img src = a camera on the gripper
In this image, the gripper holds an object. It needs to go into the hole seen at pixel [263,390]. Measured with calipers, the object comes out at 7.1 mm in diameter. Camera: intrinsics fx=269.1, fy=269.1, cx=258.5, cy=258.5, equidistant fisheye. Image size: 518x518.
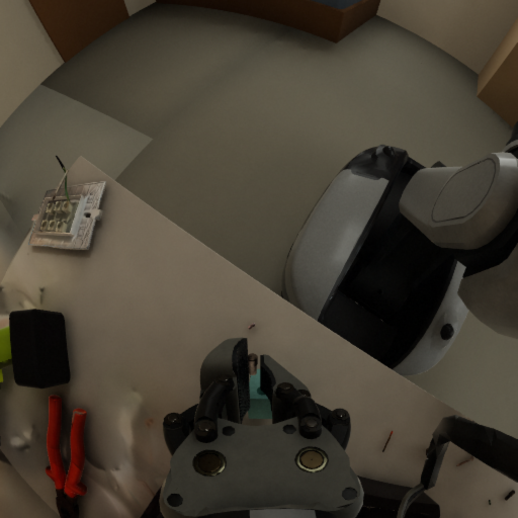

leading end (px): [252, 373]
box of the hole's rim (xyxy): [256, 385, 271, 395]
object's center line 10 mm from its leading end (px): [252, 362]
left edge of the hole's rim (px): [256, 391]
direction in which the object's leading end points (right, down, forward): [0.01, 0.97, 0.25]
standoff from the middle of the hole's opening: 17.6 mm
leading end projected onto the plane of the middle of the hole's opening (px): [254, 391]
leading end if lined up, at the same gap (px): [262, 373]
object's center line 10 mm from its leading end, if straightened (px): [251, 362]
